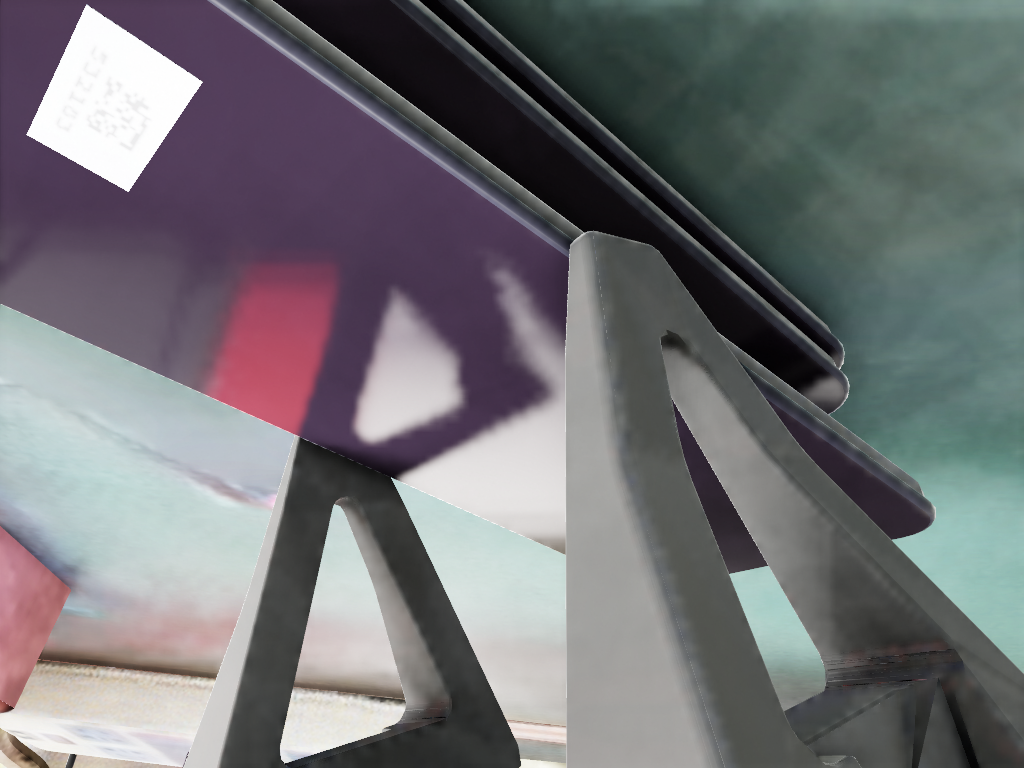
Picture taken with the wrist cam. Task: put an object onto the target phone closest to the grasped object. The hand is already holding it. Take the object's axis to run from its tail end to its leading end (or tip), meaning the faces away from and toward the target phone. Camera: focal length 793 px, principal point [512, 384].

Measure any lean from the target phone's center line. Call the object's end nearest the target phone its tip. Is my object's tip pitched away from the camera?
No.
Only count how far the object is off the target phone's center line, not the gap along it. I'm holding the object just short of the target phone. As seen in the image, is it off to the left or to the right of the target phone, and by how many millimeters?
To the right, 13.0 mm
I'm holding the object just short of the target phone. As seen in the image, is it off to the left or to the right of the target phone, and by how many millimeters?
To the right, 13.0 mm
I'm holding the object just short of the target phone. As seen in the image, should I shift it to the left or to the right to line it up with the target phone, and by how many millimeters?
To the left, 13.0 mm
